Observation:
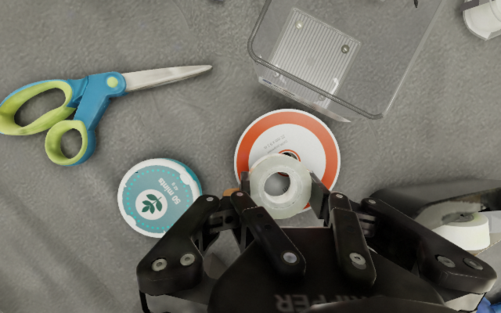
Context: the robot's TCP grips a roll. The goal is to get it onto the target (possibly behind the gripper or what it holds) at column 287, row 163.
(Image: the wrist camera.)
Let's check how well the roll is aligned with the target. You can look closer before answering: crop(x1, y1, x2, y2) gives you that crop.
crop(190, 60, 410, 280)
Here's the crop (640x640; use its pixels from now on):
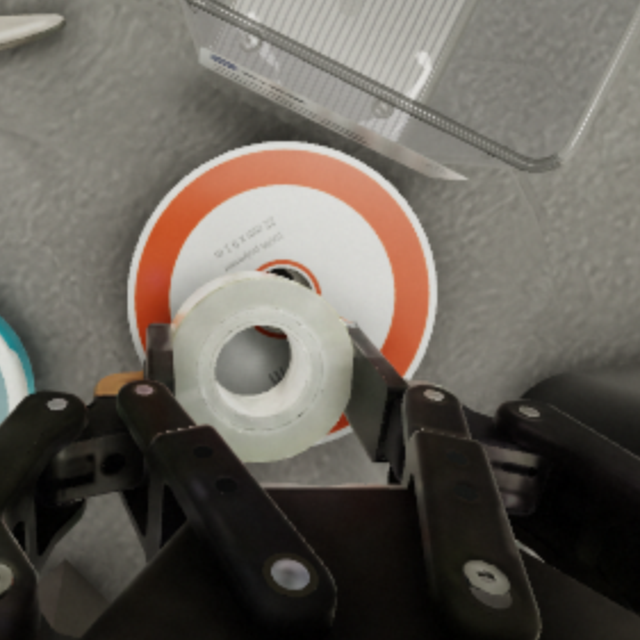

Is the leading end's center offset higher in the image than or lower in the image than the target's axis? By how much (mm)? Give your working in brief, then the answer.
Leading end at [254, 352], target at [282, 299]
Gap along the axis ≈ 4.9 mm
Pushed straight on, it lands at [252, 349]
Its miss has a component of 49.3 px toward the bottom of the picture
Scale that way ≈ 3.08 px/mm
Offset = 49.3 / 3.08 = 16.0 mm
Final answer: 16.0 mm lower

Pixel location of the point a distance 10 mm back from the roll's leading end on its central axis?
[260, 360]

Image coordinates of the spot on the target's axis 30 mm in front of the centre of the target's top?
[307, 314]

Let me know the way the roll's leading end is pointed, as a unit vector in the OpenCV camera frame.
[-0.04, -0.11, 0.99]
